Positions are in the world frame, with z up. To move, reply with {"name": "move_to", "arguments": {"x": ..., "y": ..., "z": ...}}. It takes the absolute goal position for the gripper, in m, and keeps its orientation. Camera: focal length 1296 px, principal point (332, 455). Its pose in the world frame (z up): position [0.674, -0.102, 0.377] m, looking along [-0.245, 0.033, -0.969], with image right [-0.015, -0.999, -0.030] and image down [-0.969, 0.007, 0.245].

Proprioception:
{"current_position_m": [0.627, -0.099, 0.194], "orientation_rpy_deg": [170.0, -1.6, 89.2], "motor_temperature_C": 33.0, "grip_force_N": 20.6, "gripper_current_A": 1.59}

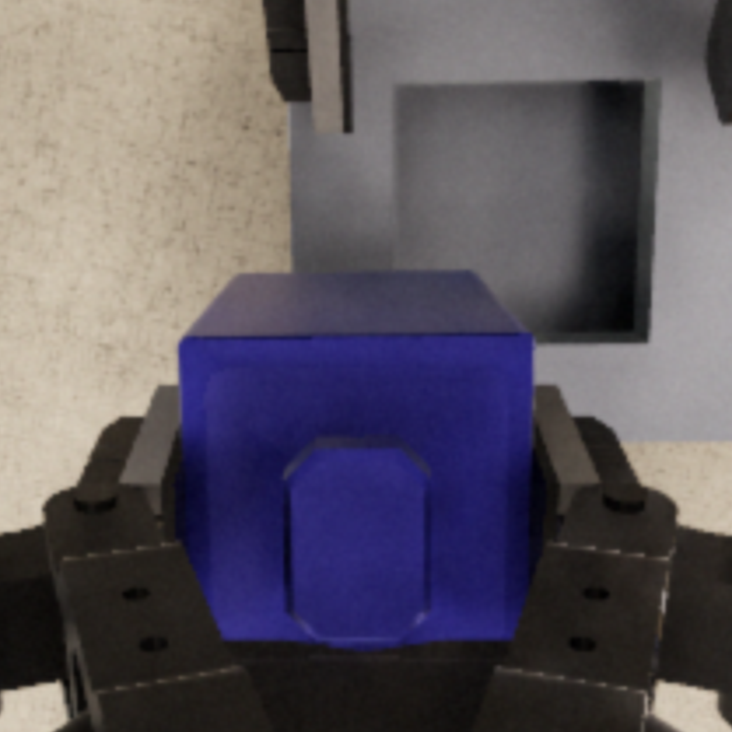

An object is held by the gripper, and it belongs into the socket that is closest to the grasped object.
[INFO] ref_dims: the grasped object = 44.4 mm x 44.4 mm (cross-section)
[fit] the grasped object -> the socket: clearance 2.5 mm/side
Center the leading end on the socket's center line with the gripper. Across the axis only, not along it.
{"name": "move_to", "arguments": {"x": 0.658, "y": -0.131, "z": 0.194}}
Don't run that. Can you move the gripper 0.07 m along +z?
{"name": "move_to", "arguments": {"x": 0.627, "y": -0.099, "z": 0.264}}
